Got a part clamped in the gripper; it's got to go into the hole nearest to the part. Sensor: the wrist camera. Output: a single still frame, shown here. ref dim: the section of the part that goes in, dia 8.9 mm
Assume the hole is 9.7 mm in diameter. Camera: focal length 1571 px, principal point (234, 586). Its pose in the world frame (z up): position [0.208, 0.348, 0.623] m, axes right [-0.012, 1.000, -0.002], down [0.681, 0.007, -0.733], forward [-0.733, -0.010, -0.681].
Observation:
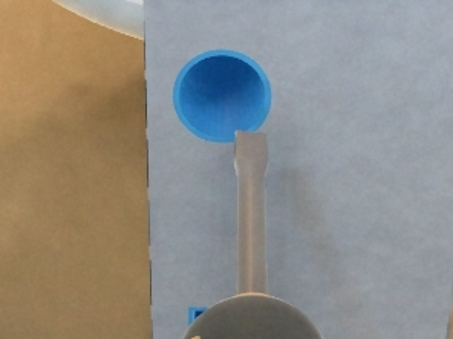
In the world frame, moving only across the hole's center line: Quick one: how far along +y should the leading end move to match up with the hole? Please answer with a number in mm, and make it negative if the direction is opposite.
-3.3
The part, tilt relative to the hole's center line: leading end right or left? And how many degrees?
Left, 0.5 degrees
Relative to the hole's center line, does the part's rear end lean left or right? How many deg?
Right, 0.5 degrees
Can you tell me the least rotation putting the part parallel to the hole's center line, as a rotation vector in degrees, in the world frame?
[0, 1, -1]
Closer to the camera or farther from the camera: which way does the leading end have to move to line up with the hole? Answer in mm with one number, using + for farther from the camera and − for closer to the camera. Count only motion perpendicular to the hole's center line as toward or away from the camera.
2.8
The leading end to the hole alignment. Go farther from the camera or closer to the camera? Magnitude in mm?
Farther, 2.8 mm
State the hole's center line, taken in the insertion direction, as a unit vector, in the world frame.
[-1.00, 0.00, 0.00]
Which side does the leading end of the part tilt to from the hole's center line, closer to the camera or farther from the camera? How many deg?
Farther, 0.9 degrees
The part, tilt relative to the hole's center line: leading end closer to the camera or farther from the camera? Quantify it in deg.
Farther, 0.9 degrees
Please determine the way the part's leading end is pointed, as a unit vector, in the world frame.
[-1.00, -0.01, -0.02]
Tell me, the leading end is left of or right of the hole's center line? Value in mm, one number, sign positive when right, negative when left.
3.2
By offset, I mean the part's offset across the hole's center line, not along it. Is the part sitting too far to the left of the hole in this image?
No
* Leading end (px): (251, 134)
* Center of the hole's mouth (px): (222, 97)
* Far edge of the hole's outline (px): (221, 137)
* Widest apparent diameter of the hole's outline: 87 px
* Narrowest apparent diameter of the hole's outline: 81 px
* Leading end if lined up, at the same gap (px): (219, 158)
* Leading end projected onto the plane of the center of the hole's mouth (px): (251, 74)
